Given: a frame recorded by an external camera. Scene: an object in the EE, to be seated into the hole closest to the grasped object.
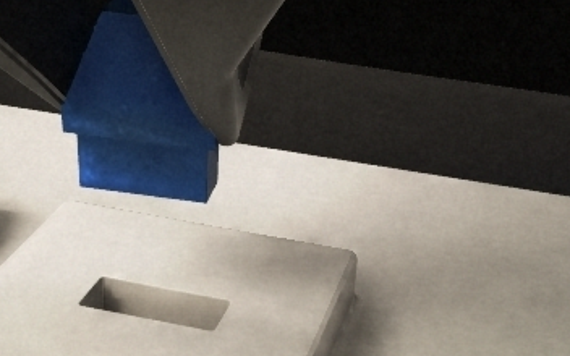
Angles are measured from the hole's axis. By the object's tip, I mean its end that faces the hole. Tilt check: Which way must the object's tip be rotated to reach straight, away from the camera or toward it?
The tip must be rotated 2° toward the camera.

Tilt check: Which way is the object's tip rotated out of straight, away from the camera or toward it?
The tip is rotated 2° away from the camera.

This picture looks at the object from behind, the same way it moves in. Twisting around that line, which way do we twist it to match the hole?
Clockwise.

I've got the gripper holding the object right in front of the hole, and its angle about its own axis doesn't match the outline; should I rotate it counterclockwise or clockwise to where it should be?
Rotate it 5° clockwise.

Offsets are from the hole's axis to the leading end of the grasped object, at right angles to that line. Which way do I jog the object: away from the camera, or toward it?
toward

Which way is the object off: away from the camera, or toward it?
away

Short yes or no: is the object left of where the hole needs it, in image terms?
Yes
